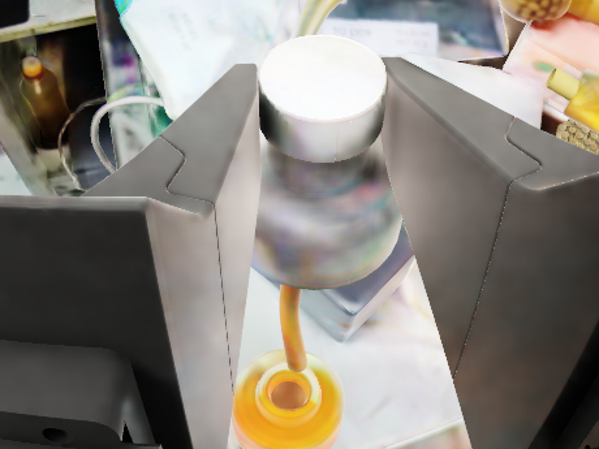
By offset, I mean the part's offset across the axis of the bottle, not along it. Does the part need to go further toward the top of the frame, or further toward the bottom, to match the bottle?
Further toward the bottom
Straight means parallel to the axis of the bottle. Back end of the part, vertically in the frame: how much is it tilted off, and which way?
8°, up
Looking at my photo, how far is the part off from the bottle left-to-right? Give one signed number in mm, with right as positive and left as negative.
+3 mm
